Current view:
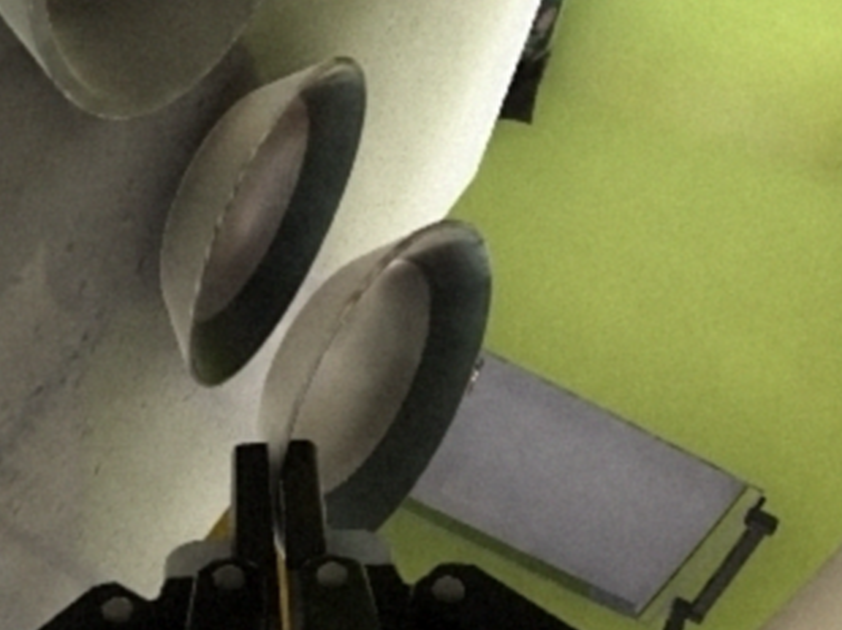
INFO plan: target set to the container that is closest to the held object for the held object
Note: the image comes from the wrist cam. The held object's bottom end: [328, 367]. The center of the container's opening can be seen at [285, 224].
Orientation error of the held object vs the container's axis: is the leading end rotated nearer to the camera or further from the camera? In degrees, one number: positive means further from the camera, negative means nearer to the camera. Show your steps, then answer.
If it were straight, the held object would be seen about 80° from end-on
It's seen about 63° from end-on
Its back end leans 80 - 63 = 17° nearer to the camera, so its leading end points further from the camera
=> +17
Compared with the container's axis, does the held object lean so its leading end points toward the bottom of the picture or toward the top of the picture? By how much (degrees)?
down, 1°
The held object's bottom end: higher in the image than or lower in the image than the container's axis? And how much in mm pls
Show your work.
Leading end at [328, 367], container at [285, 224]
Gap along the axis ≈ 25.9 mm
Pushed straight in, it lands at [236, 322]
Its miss has a component of 109.5 px toward the bottom of the picture
Scale that way ≈ 4.01 px/mm
Offset = 109.5 / 4.01 = 27.3 mm
=> lower, 27.3 mm
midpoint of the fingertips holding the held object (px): [276, 476]
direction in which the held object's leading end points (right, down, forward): [-0.81, -0.39, 0.43]
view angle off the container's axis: 74°
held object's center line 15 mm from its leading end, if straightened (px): [384, 394]
